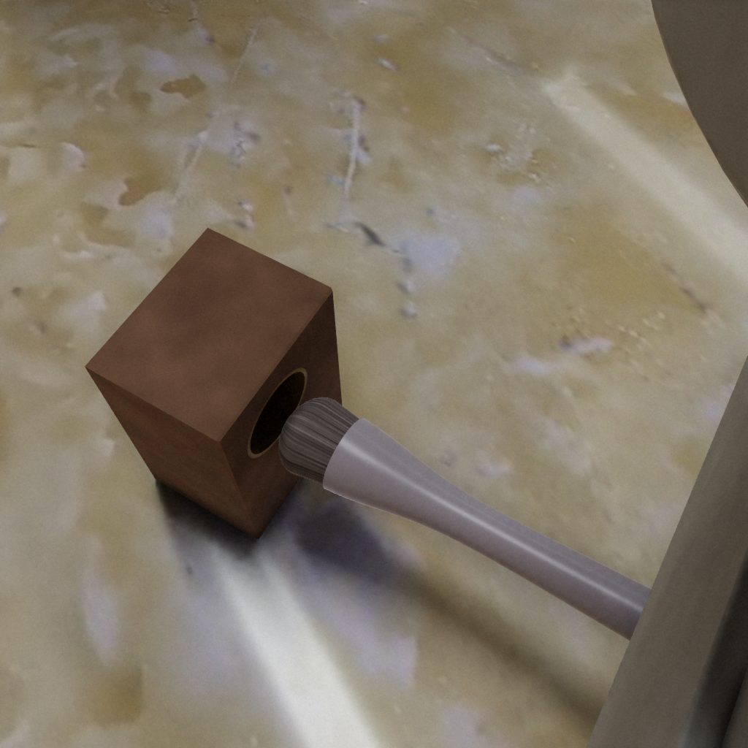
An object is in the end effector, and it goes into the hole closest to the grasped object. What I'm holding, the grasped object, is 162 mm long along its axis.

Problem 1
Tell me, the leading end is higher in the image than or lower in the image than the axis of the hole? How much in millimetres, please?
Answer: 0.8 mm lower
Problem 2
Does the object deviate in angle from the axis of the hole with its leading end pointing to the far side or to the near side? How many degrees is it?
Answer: 1° to the far side
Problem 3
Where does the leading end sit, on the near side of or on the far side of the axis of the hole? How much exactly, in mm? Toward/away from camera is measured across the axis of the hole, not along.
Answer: 1.6 mm to the far side
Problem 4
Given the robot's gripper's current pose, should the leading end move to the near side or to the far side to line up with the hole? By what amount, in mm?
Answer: 1.6 mm to the near side
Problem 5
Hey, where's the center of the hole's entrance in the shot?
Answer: (278, 412)
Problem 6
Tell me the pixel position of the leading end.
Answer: (288, 422)
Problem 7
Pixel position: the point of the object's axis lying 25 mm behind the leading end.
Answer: (397, 482)
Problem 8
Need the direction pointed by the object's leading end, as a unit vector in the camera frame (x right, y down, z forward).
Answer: [-0.86, -0.44, 0.27]
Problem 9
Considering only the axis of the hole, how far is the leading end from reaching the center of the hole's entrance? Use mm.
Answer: 2.3 mm
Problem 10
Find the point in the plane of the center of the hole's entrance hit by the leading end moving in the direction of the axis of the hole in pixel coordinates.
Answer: (278, 417)
